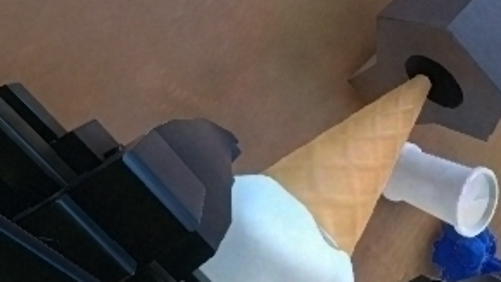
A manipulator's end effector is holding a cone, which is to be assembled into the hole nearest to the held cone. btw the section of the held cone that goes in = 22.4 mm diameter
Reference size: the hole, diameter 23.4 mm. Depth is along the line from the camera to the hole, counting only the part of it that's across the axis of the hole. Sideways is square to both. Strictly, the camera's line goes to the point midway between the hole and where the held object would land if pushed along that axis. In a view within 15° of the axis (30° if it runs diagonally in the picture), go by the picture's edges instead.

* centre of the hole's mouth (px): [433, 82]
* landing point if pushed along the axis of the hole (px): [433, 71]
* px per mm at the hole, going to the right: 3.1
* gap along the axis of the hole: 3.7 mm
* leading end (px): [426, 79]

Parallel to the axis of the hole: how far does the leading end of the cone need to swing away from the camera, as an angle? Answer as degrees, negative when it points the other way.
-5

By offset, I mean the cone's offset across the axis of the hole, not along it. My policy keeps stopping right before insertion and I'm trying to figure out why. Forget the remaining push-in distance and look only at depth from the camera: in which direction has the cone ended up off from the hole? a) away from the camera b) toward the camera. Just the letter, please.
b
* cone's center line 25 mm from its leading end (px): [375, 136]
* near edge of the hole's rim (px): [445, 68]
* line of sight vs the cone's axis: 57°
